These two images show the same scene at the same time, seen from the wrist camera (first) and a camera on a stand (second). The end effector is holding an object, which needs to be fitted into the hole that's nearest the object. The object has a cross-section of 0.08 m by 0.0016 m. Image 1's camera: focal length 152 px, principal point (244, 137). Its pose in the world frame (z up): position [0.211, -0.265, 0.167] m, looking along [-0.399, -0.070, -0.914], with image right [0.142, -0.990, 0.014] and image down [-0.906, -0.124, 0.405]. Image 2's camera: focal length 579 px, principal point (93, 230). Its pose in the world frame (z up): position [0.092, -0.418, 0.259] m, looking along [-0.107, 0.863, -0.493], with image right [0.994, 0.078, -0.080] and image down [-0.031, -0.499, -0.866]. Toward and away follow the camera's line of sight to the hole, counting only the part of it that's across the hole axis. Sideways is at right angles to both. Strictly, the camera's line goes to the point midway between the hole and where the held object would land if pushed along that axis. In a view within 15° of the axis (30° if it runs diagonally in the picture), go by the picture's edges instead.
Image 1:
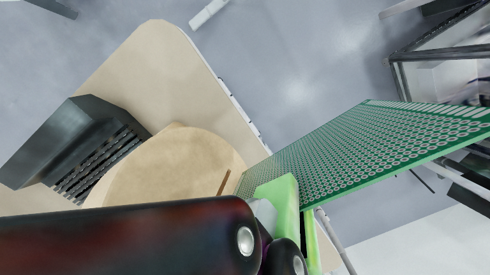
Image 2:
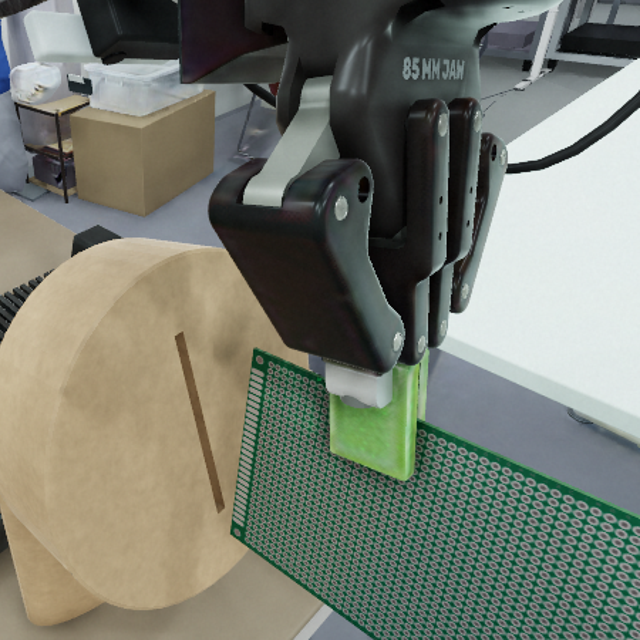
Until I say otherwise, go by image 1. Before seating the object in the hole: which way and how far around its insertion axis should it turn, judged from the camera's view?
counterclockwise 13°
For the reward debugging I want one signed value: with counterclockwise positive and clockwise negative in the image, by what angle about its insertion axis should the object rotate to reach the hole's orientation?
13°
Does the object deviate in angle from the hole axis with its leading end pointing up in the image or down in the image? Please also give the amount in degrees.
down, 11 degrees
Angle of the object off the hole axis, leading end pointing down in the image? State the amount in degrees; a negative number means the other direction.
11
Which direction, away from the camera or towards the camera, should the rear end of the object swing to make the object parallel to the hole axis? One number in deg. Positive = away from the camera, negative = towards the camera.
-5
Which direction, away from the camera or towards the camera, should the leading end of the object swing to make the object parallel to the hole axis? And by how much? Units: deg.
away, 5 degrees
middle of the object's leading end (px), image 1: (231, 198)
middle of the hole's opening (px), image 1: (213, 205)
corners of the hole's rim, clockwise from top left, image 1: (228, 168), (231, 171), (188, 269), (183, 265)
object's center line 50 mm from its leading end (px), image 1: (288, 168)
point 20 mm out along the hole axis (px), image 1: (232, 200)
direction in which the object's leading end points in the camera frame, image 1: [-0.78, 0.53, 0.33]
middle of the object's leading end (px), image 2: (242, 445)
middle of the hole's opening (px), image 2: (201, 426)
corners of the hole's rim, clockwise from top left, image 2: (174, 336), (182, 330), (225, 507), (217, 514)
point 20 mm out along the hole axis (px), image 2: (240, 445)
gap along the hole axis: 20 mm
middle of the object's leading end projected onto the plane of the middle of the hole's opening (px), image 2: (203, 426)
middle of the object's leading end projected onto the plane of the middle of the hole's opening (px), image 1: (213, 203)
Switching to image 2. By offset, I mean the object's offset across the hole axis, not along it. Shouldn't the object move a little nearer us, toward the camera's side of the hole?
Yes
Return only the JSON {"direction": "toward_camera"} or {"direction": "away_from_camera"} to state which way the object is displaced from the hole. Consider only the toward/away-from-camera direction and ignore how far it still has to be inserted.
{"direction": "away_from_camera"}
